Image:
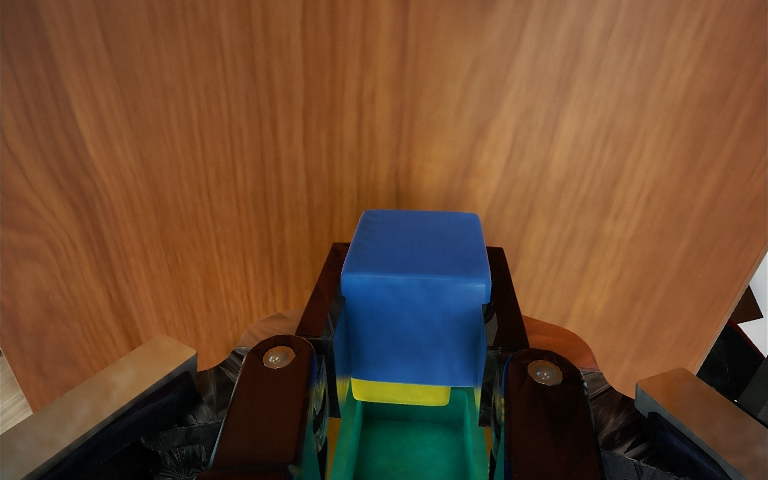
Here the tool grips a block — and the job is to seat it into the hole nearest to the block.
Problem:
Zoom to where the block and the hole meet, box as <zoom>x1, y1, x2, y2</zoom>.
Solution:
<zoom>230, 110, 600, 480</zoom>
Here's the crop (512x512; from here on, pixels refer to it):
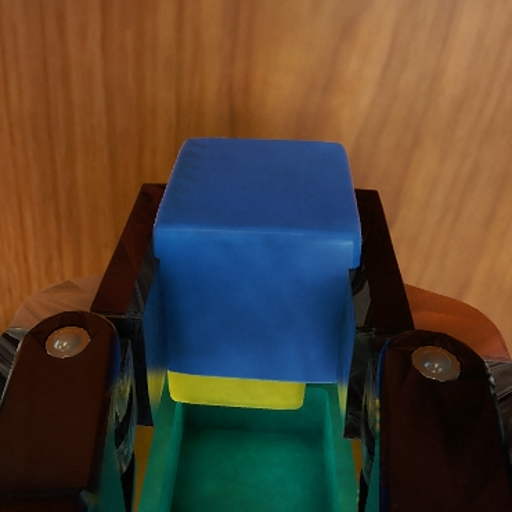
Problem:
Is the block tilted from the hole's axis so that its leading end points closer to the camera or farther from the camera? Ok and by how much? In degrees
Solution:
farther, 1°
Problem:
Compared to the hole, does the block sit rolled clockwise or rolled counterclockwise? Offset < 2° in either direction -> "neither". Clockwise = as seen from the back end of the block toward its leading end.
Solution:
neither
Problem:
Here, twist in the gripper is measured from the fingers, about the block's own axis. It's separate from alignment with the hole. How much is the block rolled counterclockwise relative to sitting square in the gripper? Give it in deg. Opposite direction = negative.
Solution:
-1
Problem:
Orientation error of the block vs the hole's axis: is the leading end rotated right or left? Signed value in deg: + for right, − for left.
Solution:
0
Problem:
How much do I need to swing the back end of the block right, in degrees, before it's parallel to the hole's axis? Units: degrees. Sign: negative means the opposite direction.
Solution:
0
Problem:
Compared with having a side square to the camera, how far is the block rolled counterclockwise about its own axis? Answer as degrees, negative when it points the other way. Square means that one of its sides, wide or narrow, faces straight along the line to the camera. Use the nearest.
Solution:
-2
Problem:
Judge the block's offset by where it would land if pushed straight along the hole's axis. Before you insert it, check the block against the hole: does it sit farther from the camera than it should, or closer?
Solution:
Farther
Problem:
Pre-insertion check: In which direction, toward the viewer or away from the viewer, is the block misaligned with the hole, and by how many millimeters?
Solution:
Away from the viewer, 3 mm
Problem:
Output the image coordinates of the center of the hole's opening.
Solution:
x=250, y=450
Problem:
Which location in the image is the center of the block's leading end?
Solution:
x=255, y=318
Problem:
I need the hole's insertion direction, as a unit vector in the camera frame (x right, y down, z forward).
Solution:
[0.02, 0.88, 0.48]
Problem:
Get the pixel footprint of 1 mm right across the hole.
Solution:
4.8
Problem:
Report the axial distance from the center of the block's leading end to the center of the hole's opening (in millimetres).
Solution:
34 mm
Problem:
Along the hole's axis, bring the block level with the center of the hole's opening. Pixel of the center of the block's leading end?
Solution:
x=252, y=437
